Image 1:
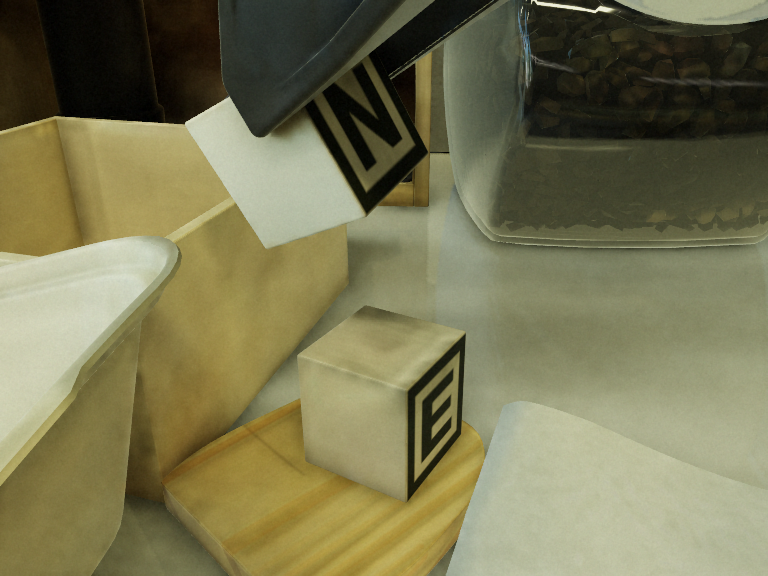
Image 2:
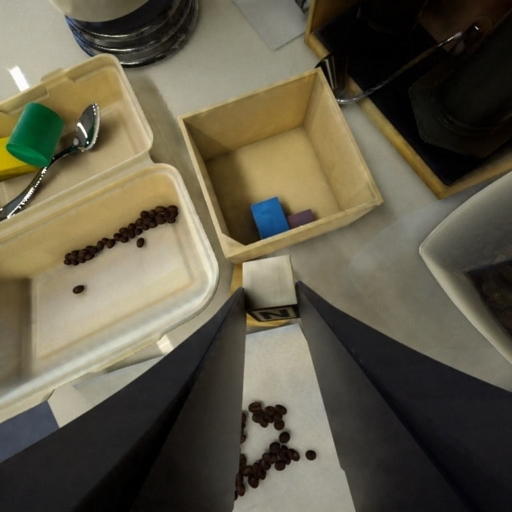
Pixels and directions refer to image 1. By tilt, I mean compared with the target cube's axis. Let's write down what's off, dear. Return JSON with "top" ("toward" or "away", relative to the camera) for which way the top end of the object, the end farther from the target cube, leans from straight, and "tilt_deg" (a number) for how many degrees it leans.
{"top": "away", "tilt_deg": 4}

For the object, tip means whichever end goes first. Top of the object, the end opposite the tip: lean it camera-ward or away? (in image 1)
Camera-ward

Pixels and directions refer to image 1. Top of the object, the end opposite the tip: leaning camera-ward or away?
Away

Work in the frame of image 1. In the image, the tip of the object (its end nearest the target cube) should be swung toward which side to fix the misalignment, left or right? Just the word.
left

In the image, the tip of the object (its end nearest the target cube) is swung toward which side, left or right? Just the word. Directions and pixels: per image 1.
right

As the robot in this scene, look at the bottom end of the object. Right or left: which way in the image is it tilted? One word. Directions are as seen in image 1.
right

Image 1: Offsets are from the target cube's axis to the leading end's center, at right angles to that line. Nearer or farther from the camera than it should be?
farther

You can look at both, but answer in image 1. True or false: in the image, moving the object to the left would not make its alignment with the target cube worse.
False

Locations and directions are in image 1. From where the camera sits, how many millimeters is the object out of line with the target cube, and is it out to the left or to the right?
7.3 mm, to the left
